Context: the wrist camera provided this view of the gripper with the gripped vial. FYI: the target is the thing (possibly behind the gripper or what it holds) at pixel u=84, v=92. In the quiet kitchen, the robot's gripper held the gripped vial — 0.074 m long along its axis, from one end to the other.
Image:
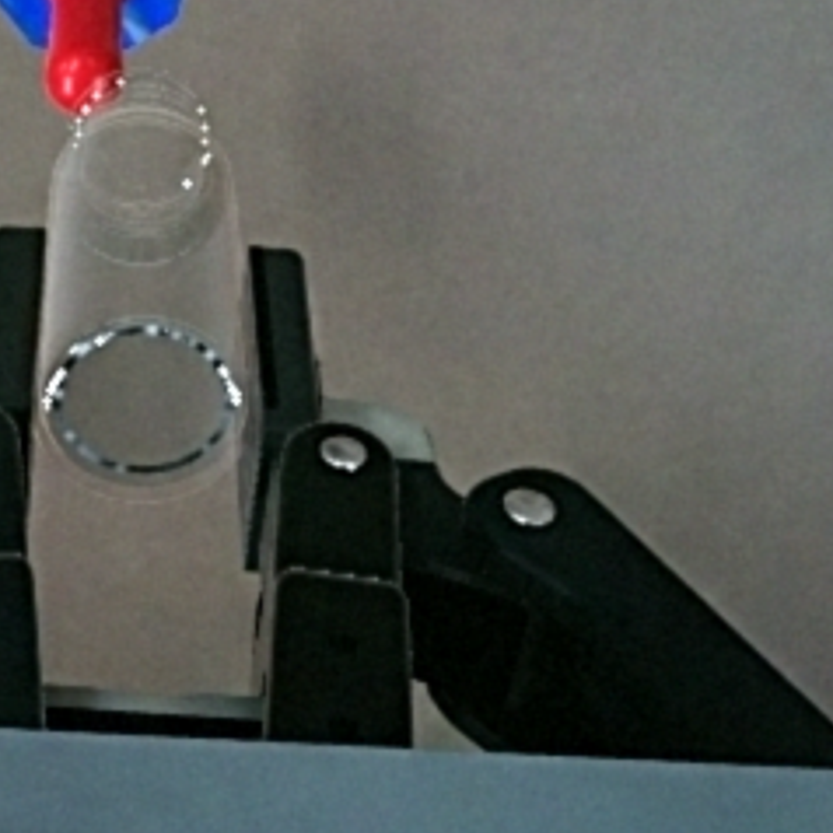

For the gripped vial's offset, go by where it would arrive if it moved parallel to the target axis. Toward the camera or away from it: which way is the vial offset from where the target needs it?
Away

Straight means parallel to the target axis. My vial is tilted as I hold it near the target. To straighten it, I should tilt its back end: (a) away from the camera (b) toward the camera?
a

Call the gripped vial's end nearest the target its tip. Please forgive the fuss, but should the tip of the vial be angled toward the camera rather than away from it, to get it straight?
Yes

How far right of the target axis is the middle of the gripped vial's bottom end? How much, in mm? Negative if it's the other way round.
9.1

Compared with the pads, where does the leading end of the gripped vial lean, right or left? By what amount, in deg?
0°

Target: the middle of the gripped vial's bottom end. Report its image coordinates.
(141, 133)

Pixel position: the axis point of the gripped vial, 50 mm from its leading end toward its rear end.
(142, 307)

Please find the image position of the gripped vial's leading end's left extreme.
(67, 132)

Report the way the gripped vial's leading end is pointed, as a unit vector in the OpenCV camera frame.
[0.02, -0.48, 0.88]

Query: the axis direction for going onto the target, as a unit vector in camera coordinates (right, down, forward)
[0.01, -0.55, 0.84]

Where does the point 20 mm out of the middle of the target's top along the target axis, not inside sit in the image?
(81, 159)

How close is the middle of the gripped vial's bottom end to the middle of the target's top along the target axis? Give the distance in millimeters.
6.3 mm

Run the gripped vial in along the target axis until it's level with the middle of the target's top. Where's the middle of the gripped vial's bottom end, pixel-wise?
(141, 113)

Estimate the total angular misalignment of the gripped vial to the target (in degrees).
4°
